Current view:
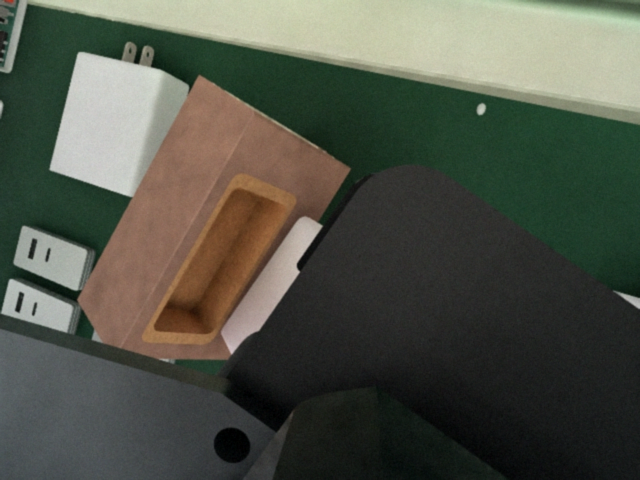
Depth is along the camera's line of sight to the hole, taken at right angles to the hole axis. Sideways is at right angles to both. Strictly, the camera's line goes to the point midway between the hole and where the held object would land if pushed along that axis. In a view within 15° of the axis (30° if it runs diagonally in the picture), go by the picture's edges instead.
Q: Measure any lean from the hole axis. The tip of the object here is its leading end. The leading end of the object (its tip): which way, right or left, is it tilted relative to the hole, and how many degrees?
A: Right, 6°
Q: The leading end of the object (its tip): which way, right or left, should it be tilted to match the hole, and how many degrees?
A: Left, 6°
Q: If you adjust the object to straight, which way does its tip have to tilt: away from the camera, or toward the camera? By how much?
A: Toward the camera, 15 degrees
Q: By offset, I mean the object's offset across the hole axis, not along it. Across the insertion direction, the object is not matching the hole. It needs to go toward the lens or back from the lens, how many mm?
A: Toward the lens, 26.5 mm.
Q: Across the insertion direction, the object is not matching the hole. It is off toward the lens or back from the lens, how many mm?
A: Back from the lens, 26.5 mm.
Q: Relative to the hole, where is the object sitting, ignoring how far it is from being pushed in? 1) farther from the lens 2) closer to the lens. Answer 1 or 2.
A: 1
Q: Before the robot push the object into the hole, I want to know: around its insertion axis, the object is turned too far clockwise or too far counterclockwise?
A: Too far clockwise
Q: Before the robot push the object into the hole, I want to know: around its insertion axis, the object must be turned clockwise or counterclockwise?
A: Counterclockwise
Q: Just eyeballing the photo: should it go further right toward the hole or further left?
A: It should go further left.
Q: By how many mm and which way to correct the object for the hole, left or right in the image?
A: 10.5 mm left
